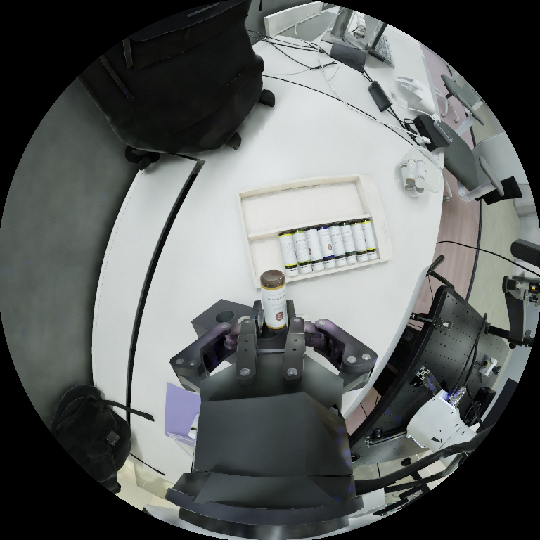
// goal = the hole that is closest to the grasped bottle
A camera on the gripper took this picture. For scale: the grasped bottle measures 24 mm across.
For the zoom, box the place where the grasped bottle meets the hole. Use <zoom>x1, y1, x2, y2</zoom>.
<zoom>200, 240, 320, 360</zoom>
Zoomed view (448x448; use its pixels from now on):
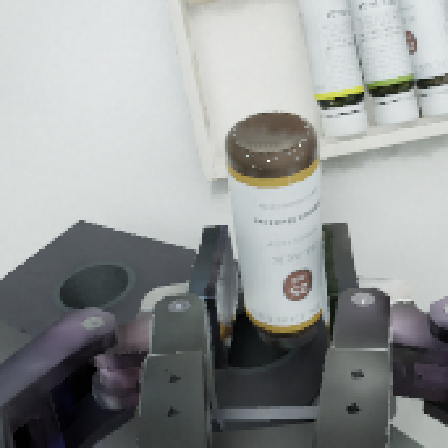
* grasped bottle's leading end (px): x=287, y=327
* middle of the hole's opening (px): x=253, y=337
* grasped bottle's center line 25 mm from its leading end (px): x=282, y=269
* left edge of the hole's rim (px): x=210, y=346
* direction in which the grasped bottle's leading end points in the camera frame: [0.08, 0.85, 0.51]
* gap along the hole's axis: 0.002 m
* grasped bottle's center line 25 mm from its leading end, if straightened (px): x=274, y=263
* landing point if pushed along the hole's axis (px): x=288, y=332

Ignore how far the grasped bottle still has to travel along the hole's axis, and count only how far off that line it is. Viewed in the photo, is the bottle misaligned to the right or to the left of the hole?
Right

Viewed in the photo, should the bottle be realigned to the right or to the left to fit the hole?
Left

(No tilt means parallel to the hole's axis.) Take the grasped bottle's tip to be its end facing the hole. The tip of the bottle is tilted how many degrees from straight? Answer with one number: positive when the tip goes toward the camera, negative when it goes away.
-8°

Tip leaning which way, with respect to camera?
Away from the camera.

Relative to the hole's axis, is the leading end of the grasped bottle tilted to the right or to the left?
left

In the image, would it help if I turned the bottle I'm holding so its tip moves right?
Yes
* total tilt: 9 degrees
